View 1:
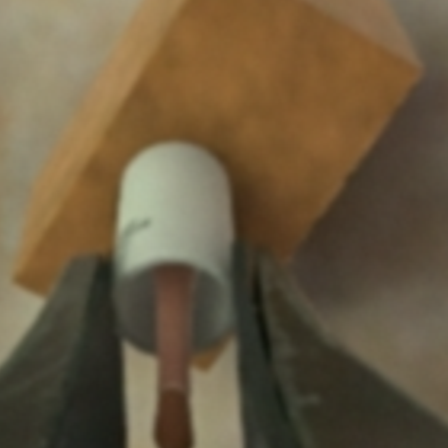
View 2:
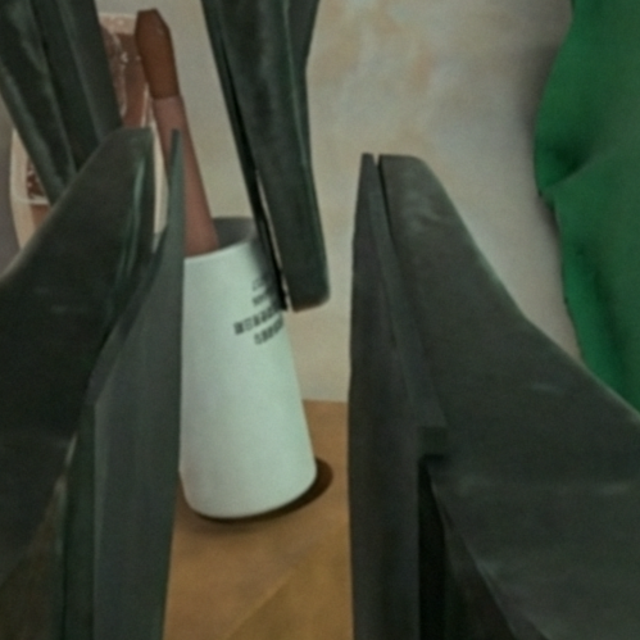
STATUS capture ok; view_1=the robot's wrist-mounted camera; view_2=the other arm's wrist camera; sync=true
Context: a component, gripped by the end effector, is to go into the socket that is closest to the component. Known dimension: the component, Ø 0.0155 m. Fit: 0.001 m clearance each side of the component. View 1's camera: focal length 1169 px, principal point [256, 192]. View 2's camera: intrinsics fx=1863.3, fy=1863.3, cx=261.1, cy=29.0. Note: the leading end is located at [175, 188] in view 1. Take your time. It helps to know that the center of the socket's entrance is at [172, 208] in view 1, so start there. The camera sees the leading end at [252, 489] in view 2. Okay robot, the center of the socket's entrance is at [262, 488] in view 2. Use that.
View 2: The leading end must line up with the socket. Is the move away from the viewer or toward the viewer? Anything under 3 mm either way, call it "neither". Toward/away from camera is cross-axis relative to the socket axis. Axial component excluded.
away
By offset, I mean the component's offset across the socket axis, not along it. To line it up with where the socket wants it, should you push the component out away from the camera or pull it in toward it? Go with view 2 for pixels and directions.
Push out
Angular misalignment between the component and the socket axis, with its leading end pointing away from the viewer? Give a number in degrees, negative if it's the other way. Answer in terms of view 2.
0
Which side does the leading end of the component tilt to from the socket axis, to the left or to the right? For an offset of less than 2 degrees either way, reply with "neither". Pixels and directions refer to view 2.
neither
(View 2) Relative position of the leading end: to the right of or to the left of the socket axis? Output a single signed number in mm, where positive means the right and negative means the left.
-1.1
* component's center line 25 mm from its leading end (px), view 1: [174, 281]
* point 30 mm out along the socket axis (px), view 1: [173, 322]
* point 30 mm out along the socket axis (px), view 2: [207, 253]
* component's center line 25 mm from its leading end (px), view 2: [208, 289]
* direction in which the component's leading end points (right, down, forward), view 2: [0.20, 0.96, 0.19]
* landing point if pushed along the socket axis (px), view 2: [256, 506]
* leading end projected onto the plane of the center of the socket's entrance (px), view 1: [175, 181]
